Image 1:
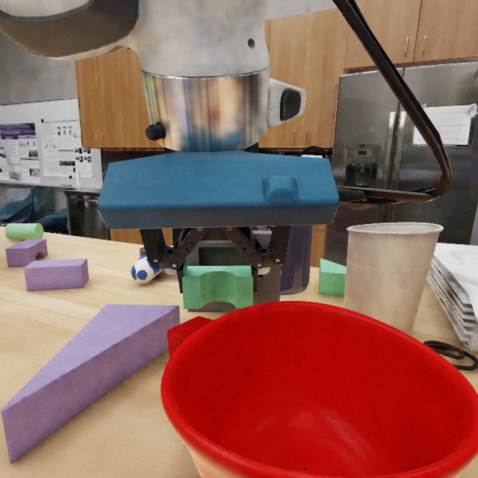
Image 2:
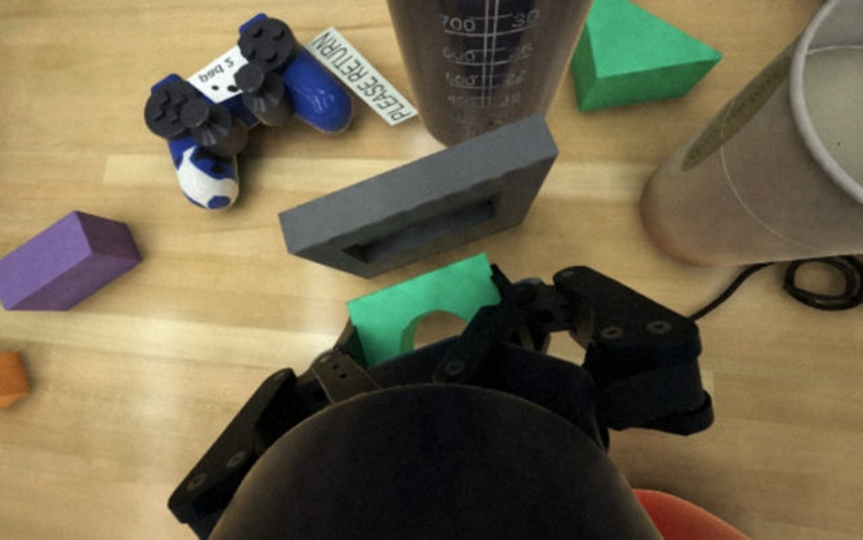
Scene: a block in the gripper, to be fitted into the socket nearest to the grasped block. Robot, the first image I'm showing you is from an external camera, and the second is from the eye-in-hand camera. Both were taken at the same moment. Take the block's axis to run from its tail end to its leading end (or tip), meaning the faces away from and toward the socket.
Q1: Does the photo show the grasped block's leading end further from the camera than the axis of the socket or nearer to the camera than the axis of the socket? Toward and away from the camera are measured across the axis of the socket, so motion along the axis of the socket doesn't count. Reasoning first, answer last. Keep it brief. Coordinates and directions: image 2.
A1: Image 2: leading end at (419, 280), socket at (426, 232)
Image 1: leading end at (219, 280), socket at (231, 263)
Let g be the gap along the axis, d the offset away from image 2's camera, and s the offset to the right in image 2
s ≈ -11.3 mm
In image 2 it looks 23.6 mm out along the axis: 0.96 g + 0.28 d + 0.01 s = 23.6
In image 1 it looks 20.4 mm out along the axis: 0.29 g + 0.96 d + 0.01 s = 20.4
Solving: g = 20.3 mm, d = 15.2 mm
So: Further
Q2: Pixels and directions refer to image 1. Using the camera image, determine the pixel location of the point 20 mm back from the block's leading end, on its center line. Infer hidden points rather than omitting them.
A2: (218, 287)
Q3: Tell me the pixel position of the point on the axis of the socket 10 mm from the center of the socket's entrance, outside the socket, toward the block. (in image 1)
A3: (231, 266)
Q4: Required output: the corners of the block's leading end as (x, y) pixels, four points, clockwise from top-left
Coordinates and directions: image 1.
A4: (187, 265), (251, 265), (251, 295), (188, 295)
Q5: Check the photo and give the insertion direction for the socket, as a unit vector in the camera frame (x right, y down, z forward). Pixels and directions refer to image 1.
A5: [0.00, -0.21, 0.98]
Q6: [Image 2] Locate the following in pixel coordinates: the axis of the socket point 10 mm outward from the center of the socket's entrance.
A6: (432, 250)
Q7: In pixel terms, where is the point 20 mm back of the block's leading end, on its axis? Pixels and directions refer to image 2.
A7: (431, 315)
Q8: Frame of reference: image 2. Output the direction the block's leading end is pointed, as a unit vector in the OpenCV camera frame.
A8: [-0.33, -0.93, 0.15]
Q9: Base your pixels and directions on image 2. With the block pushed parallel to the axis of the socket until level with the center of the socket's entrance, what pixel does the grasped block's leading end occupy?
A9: (408, 246)
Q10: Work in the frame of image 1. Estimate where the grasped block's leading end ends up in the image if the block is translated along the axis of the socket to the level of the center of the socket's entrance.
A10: (220, 274)
